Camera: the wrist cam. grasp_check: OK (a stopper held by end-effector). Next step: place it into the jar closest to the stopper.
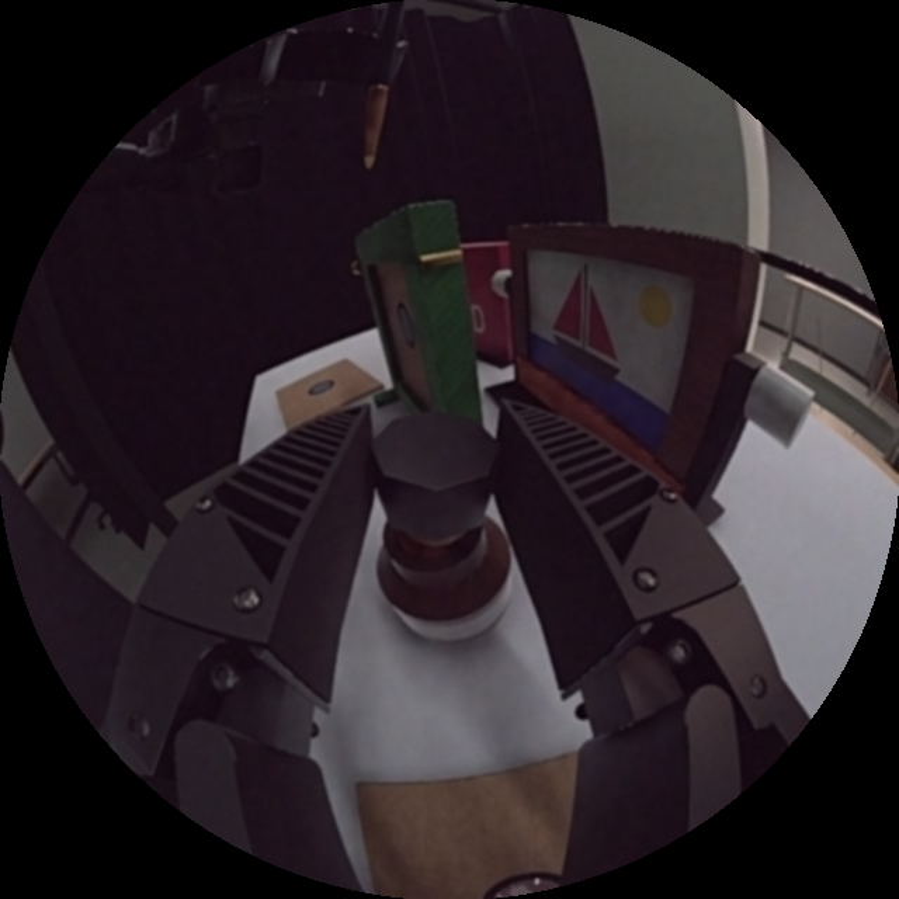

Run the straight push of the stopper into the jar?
No. Swing the stopper's upper end 11° left, pivoting on its bottom. Shift the stopper 2 mm left and 4 mm away from the camera. Then slide it straight in.
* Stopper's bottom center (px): x=435, y=520
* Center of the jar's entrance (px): x=431, y=526
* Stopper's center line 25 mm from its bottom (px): x=435, y=456
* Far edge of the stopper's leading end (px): x=427, y=497
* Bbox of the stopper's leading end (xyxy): [401, 497, 468, 547]
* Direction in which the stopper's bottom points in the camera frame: [-0.03, 0.80, 0.60]
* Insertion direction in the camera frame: [0.15, 0.77, 0.62]
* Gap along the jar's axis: 8 mm
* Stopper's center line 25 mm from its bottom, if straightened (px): x=416, y=459
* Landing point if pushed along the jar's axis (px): x=439, y=534
